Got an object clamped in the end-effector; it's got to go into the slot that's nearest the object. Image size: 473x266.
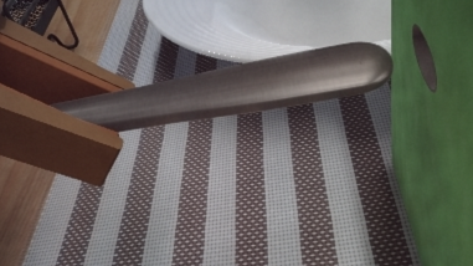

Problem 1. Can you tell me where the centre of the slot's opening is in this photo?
(423, 56)
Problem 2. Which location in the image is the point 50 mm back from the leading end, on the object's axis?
(183, 98)
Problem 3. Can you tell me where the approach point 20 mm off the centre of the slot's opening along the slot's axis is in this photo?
(336, 72)
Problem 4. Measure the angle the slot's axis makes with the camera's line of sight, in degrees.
78 degrees
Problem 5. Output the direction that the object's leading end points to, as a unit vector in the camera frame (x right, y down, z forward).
[0.98, -0.15, -0.12]
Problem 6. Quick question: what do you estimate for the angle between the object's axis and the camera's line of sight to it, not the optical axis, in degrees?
80 degrees
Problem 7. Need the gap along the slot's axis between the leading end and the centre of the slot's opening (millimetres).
7.2 mm
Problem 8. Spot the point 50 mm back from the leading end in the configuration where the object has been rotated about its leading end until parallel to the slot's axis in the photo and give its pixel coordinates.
(183, 97)
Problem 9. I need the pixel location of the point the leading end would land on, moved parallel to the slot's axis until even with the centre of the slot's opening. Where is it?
(423, 54)
